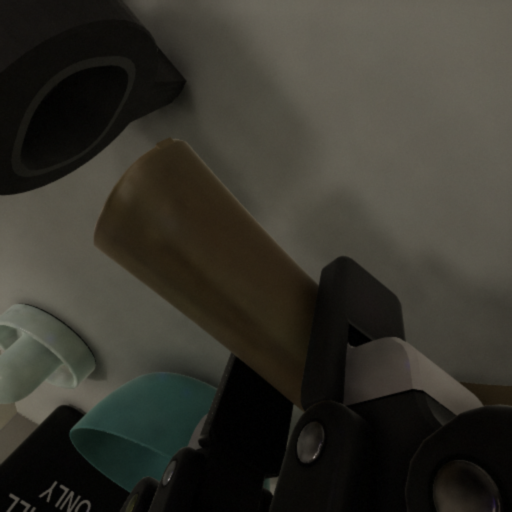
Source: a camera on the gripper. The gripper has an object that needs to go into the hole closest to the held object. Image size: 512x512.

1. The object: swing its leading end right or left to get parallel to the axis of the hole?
Right
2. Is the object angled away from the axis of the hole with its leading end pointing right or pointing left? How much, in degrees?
Left, 4°
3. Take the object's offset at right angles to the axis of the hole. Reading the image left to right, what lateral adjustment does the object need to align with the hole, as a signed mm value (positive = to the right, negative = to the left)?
+1.9 mm
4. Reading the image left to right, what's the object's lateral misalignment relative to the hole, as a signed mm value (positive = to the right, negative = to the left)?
-1.9 mm
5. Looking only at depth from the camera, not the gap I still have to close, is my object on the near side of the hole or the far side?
It's on the near side.
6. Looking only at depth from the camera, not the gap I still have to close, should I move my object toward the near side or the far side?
Toward the far side.
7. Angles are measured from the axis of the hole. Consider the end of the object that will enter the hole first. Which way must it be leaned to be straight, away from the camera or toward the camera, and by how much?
Toward the camera, 6°
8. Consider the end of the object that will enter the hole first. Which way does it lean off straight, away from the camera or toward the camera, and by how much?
Away from the camera, 6°
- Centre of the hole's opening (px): (77, 121)
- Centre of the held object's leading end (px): (134, 190)
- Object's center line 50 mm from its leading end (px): (285, 324)
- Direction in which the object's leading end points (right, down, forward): [-0.73, -0.67, -0.14]
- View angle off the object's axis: 74°
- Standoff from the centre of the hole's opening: 25.0 mm
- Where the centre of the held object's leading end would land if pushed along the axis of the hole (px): (46, 102)
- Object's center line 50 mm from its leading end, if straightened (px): (271, 328)
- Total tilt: 7°
